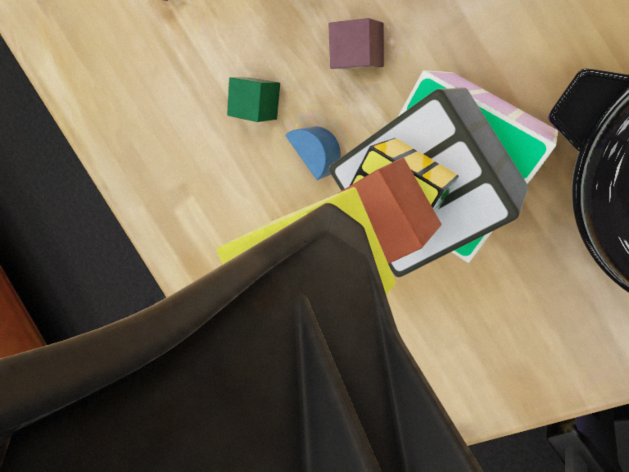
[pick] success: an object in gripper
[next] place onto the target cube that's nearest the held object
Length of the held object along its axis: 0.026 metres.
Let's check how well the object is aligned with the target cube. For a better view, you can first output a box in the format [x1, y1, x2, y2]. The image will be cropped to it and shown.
[240, 140, 450, 350]
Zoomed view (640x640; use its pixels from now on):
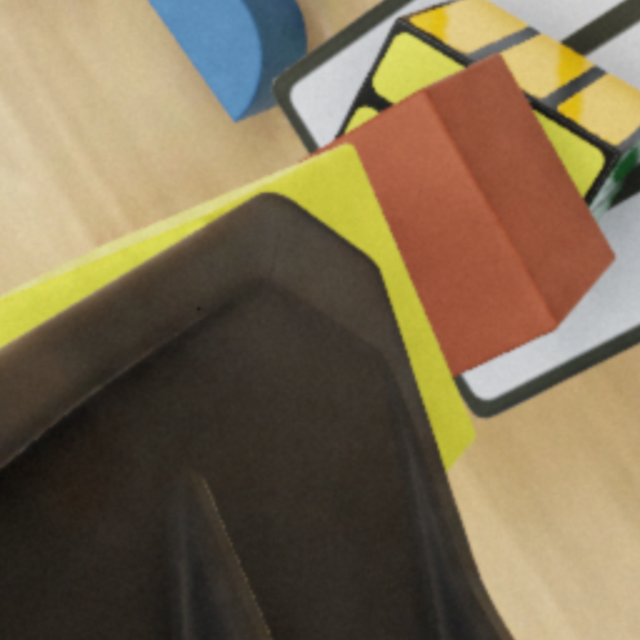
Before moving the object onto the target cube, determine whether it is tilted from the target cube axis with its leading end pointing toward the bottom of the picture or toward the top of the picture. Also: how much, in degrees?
0 deg
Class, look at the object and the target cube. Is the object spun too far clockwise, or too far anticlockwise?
clockwise
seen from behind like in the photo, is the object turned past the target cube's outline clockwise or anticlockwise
clockwise
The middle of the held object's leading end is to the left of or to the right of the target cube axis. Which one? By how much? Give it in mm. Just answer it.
right, 0.1 mm
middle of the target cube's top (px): (378, 268)
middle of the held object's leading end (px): (284, 336)
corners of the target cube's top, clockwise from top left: (212, 211), (421, 85), (561, 330), (340, 433)
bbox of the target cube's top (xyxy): [212, 85, 561, 433]
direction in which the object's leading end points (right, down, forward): [0.44, -0.28, 0.85]
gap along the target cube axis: 22.4 mm
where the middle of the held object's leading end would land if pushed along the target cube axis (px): (380, 265)
